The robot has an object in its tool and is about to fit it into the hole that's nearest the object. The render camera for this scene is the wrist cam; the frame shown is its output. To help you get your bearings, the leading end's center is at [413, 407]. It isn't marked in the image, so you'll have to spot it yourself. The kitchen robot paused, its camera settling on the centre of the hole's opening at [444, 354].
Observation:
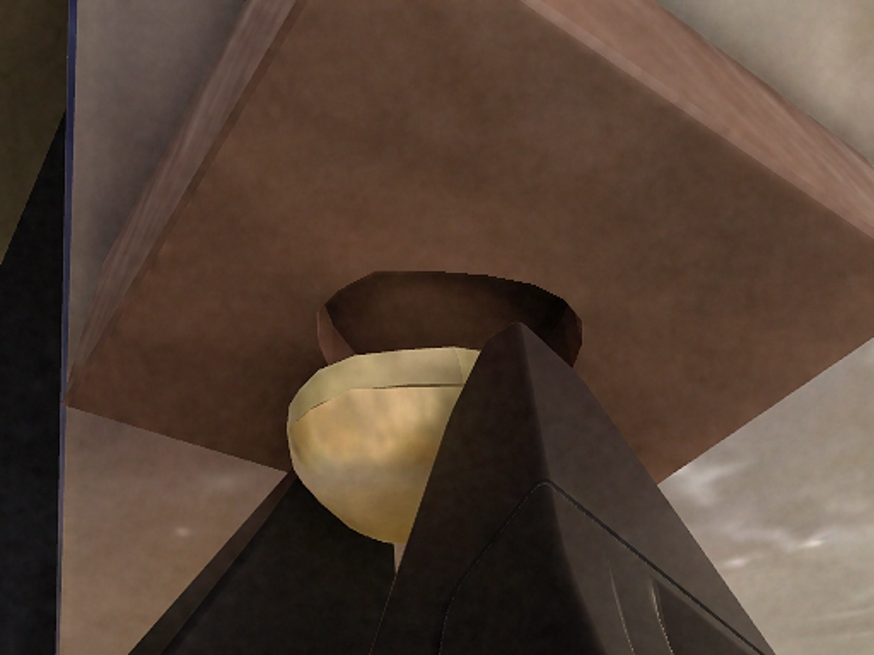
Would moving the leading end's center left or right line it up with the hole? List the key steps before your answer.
Leading end at [413, 407], hole at [444, 354]
Gap along the axis ≈ 6.6 mm
Pushed straight in, it lands at [410, 359]
Its miss has a component of 34.6 px left
Scale that way ≈ 9.11 px/mm
Offset = 34.6 / 9.11 = 3.8 mm
Final answer: Right
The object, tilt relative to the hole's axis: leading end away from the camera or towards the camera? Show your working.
Leading end at [413, 407]
10 mm back along its center line: [427, 492]
If it were straight, that would be at [418, 488]
The difference has a component of 5.6 px away from the camera
At about 5.62 px/mm, that's 5.6 / 5.62 = 1.0 mm
Its tail end leans asin(1.0 / 10) = 6° that way, so its leading end points towards the camera
Final answer: Towards
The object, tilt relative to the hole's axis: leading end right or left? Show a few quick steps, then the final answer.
Leading end at [413, 407]
10 mm back along its center line: [427, 492]
If it were straight, that would be at [418, 488]
The difference has a component of 8.1 px right
At about 10.31 px/mm, that's 8.1 / 10.31 = 0.8 mm
Its tail end leans asin(0.8 / 10) = 5° that way, so its leading end points left
Final answer: Left
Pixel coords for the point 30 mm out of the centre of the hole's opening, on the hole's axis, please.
[471, 616]
